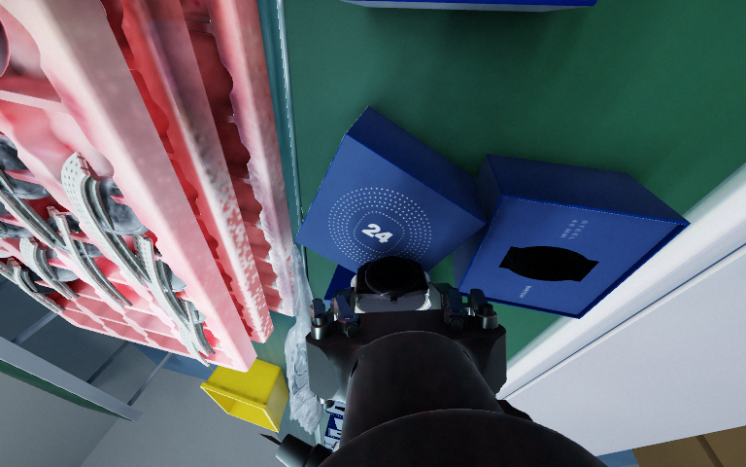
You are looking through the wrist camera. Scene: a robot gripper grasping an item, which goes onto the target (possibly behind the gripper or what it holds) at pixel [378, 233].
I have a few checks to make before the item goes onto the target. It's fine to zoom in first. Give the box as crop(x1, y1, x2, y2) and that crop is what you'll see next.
crop(210, 50, 550, 390)
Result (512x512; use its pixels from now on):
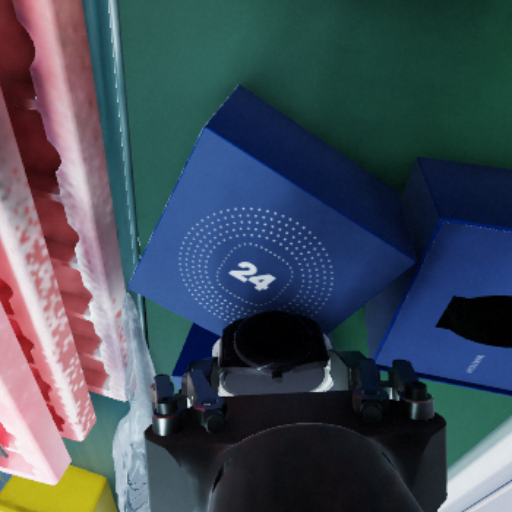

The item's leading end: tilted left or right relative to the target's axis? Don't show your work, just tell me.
Left

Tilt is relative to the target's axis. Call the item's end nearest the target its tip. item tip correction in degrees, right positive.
13

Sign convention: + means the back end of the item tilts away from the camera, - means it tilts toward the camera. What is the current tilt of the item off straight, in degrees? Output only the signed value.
-3

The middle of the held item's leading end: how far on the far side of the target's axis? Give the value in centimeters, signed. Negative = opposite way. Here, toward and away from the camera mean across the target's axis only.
1.9

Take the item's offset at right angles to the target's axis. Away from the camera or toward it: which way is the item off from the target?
away
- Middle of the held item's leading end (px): (269, 313)
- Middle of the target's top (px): (253, 276)
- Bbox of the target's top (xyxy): [125, 124, 418, 370]
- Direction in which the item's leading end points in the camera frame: [-0.03, -0.63, 0.78]
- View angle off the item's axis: 45°
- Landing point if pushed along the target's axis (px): (271, 304)
